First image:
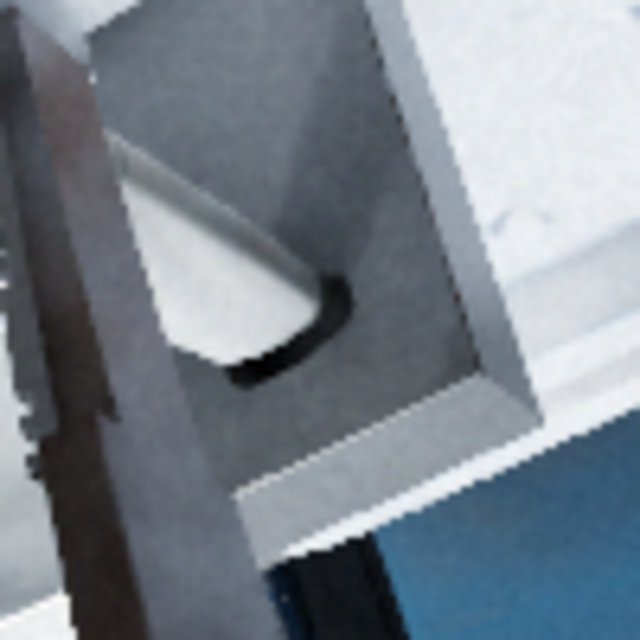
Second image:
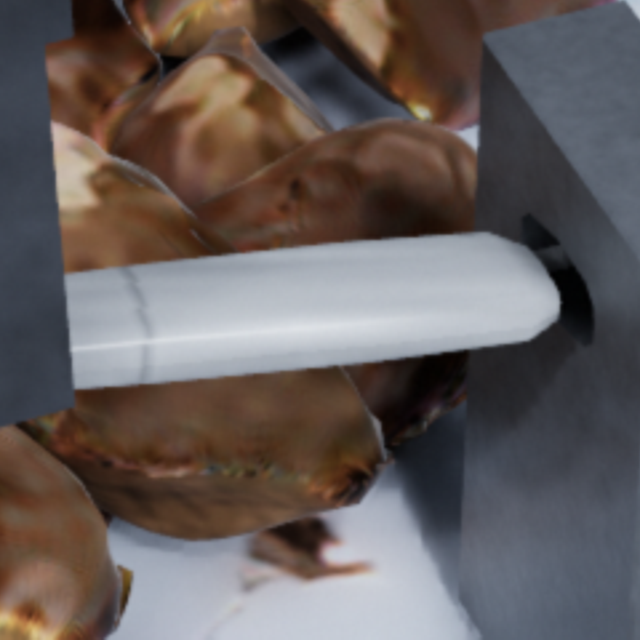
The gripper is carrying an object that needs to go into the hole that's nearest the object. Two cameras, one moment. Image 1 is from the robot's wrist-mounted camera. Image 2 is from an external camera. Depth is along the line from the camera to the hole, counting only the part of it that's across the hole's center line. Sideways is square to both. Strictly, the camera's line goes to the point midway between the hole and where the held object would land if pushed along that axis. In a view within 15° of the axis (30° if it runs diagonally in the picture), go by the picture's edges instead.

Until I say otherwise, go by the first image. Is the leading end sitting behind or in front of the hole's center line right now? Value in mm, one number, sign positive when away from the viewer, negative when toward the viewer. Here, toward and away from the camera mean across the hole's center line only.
-0.1

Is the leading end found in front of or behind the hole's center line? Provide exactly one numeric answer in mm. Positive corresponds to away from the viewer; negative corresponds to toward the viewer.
-0.1

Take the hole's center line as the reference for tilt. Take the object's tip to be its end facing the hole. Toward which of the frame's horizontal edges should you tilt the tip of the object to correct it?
Toward the bottom edge

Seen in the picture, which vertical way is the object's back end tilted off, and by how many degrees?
Down, 2°

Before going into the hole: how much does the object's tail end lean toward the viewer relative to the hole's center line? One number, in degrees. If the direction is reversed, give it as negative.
9

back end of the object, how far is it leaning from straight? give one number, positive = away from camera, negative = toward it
-9°
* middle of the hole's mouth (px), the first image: (287, 329)
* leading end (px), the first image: (281, 326)
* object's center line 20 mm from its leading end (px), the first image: (213, 285)
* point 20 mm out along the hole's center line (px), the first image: (209, 274)
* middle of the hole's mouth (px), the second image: (556, 280)
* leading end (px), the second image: (546, 282)
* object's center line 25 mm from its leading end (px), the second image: (369, 299)
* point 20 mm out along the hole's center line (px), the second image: (417, 316)
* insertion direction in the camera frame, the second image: [0.92, -0.21, 0.32]
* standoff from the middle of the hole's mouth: 1.6 mm
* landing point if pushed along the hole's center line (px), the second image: (557, 279)
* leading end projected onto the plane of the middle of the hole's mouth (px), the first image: (287, 330)

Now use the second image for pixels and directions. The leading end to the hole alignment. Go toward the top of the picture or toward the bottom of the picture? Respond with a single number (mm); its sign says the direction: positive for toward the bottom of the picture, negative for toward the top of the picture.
0.1
